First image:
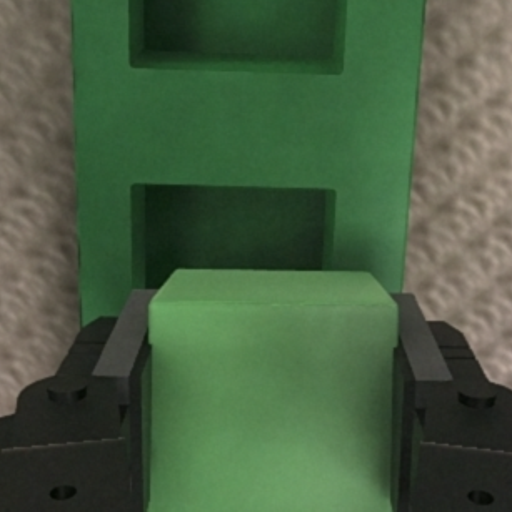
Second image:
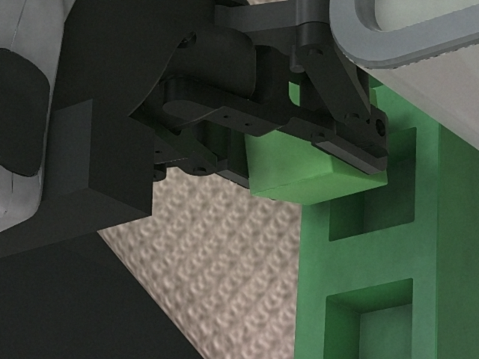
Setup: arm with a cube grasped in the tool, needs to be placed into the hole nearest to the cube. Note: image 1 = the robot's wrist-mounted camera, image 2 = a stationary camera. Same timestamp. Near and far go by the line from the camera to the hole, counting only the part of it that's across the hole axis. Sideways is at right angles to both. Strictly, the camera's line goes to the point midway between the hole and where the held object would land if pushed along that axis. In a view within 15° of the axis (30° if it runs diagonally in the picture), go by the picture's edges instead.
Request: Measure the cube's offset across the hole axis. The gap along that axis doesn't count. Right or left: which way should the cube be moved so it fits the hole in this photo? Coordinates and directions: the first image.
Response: left
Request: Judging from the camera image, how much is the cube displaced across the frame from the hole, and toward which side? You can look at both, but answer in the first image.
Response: 7.7 mm toward the right
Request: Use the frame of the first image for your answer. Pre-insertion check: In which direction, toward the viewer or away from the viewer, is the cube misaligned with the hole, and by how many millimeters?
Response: Away from the viewer, 13.1 mm
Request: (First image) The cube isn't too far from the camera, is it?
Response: Yes, it is.
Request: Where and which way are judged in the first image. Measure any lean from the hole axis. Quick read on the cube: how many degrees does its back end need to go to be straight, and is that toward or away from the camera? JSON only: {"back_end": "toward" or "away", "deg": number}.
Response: {"back_end": "away", "deg": 15.0}
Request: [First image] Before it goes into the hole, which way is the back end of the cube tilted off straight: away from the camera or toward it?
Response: The back end is tilted 15.0° toward the camera.
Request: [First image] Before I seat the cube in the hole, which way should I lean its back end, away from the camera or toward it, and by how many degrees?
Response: Away from the camera, by 15.0 degrees.
